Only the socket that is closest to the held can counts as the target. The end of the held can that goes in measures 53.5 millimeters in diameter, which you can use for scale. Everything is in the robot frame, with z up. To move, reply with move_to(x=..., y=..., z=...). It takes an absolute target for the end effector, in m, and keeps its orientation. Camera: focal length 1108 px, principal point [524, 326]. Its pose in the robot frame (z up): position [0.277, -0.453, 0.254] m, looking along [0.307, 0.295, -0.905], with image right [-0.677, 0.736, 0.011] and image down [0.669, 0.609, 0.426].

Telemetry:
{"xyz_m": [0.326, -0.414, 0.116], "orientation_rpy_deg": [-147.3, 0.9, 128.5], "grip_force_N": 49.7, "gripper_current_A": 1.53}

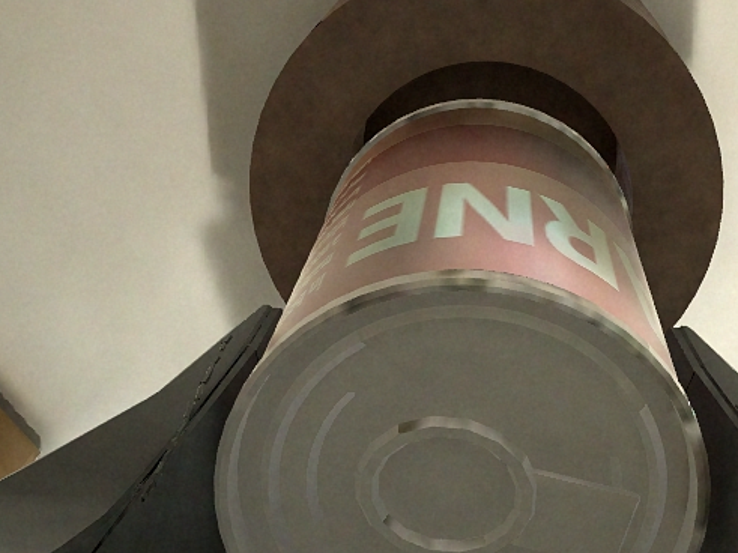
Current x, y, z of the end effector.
[0.326, -0.414, 0.116]

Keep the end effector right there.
move_to(x=0.326, y=-0.414, z=0.116)

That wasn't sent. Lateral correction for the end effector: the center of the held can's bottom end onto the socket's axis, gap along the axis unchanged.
move_to(x=0.326, y=-0.413, z=0.116)
